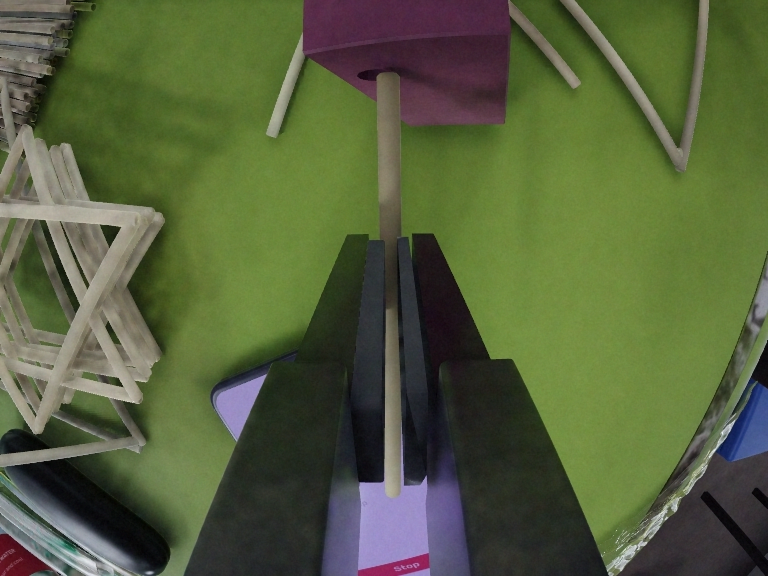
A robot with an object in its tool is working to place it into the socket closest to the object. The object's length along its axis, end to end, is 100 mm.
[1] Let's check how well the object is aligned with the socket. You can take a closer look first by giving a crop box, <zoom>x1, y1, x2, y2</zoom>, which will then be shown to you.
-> <zoom>250, 0, 510, 260</zoom>
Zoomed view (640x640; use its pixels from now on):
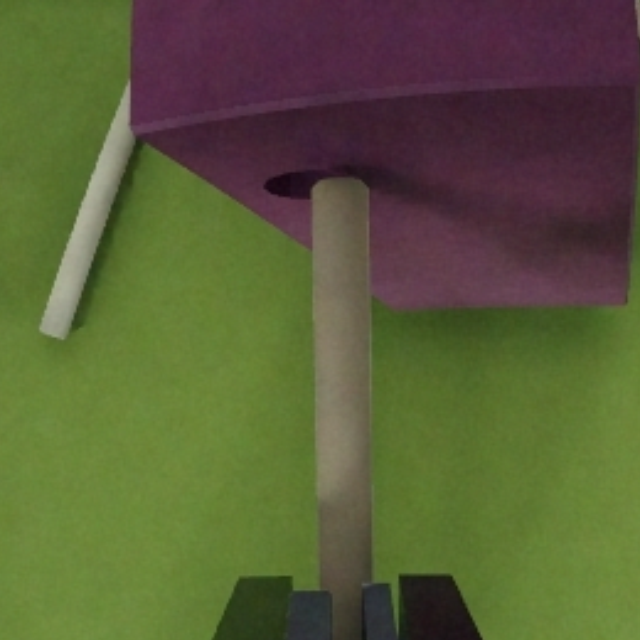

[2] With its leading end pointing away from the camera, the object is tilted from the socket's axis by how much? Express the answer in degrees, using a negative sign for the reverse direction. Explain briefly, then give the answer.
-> Leading end at (339, 182)
30 mm back along its center line: (346, 572)
If it were straight, that would be at (347, 577)
The difference has a component of 3.6 px further from the camera
At about 1.31 px/mm, that's 3.6 / 1.31 = 2.7 mm
Its rear end leans asin(2.7 / 30) = 5° that way, so its leading end points nearer to the camera
Answer: -5

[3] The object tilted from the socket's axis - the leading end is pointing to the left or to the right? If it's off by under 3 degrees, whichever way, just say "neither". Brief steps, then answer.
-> Leading end at (339, 182)
30 mm back along its center line: (346, 572)
If it were straight, that would be at (347, 577)
The difference has a component of 1.3 px to the left
At about 13.24 px/mm, that's 1.3 / 13.24 = 0.1 mm
Its rear end leans asin(0.1 / 30) = 0° that way
Answer: neither

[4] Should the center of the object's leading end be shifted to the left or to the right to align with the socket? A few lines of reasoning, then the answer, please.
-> Leading end at (339, 182), socket at (314, 185)
Gap along the axis ≈ 1.2 mm
Pushed straight in, it lands at (339, 167)
Its miss has a component of 25.3 px to the right
Scale that way ≈ 13.1 px/mm
Offset = 25.3 / 13.1 = 1.9 mm
Answer: Left

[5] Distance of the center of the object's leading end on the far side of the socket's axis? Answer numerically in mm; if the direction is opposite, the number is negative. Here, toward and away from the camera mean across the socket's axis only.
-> -4.7

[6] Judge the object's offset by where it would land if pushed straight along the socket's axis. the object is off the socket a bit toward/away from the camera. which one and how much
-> toward, 4.7 mm
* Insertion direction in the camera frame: [-0.02, -0.97, -0.23]
